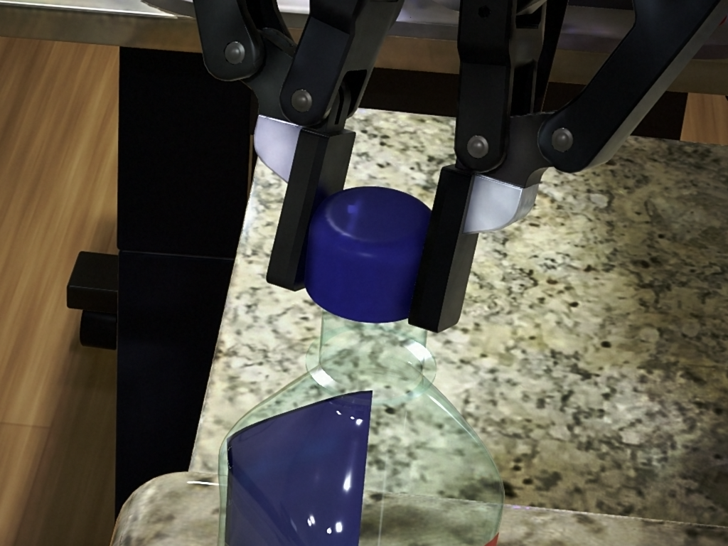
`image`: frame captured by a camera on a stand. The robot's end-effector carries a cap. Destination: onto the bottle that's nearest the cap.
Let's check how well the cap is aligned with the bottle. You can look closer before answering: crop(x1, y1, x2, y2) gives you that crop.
crop(280, 140, 500, 360)
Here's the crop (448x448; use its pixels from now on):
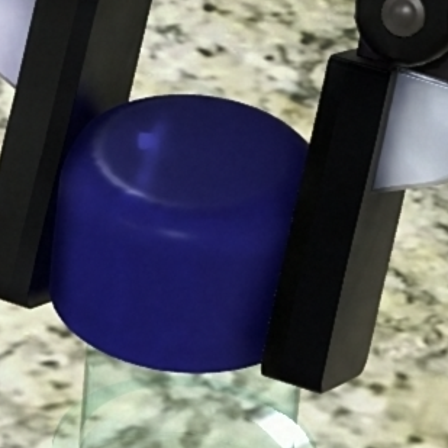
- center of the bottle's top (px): (194, 357)
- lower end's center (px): (183, 296)
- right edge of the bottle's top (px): (304, 367)
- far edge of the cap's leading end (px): (190, 220)
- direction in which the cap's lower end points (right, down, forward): [-0.08, 0.82, 0.57]
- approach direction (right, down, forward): [-0.07, 0.83, 0.56]
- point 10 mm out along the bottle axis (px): (201, 286)
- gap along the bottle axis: 7 mm
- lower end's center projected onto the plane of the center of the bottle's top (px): (178, 347)
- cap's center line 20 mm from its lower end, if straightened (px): (195, 150)
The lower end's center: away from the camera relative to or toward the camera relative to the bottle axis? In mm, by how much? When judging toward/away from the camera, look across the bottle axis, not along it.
away, 2 mm
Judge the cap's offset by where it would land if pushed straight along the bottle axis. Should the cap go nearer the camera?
Yes
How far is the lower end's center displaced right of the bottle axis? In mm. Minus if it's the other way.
-2
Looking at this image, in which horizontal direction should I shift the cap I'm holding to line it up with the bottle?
To the right.
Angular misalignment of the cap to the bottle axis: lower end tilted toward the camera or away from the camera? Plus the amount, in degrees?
away, 1°
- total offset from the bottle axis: 3 mm
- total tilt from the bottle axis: 1°
